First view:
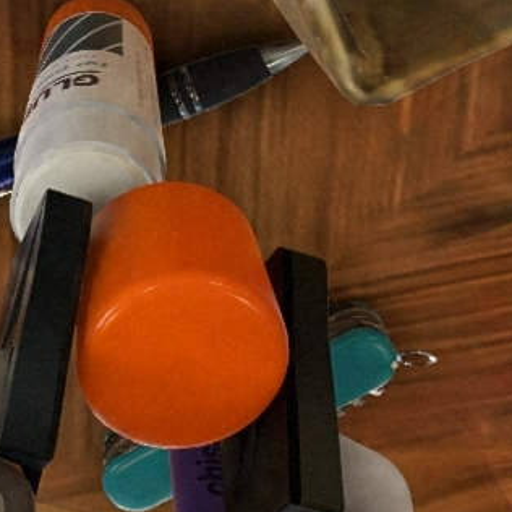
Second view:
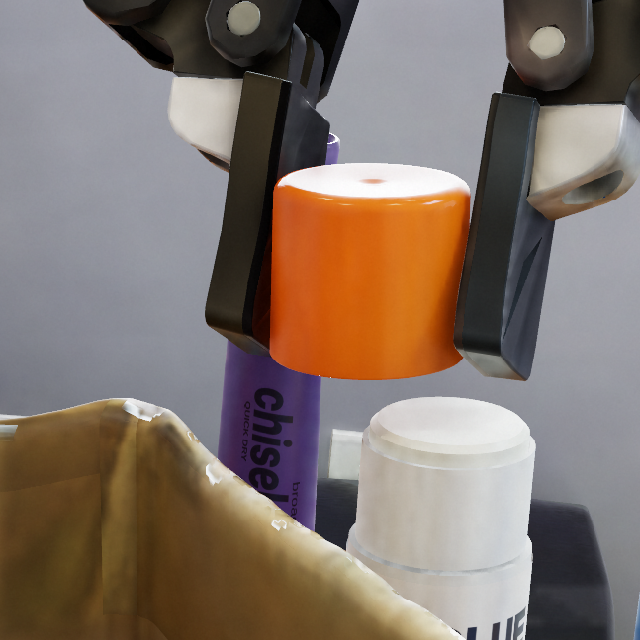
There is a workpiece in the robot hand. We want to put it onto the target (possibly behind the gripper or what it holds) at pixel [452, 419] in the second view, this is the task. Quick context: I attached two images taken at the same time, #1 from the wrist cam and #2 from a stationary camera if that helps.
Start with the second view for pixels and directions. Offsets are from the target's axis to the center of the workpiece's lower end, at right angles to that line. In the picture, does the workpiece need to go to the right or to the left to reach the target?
It needs to go to the right.

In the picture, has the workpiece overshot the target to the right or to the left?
It has overshot to the left.

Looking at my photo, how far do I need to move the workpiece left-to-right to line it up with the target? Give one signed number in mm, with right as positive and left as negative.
+13 mm

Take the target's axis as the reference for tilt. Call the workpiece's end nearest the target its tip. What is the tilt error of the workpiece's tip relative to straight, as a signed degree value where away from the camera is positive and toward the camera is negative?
-2°

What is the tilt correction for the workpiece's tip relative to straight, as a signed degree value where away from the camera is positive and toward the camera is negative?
+2°

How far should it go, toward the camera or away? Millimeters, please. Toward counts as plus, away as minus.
+2 mm

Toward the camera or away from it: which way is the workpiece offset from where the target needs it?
Away

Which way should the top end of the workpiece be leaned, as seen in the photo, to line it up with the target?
Right
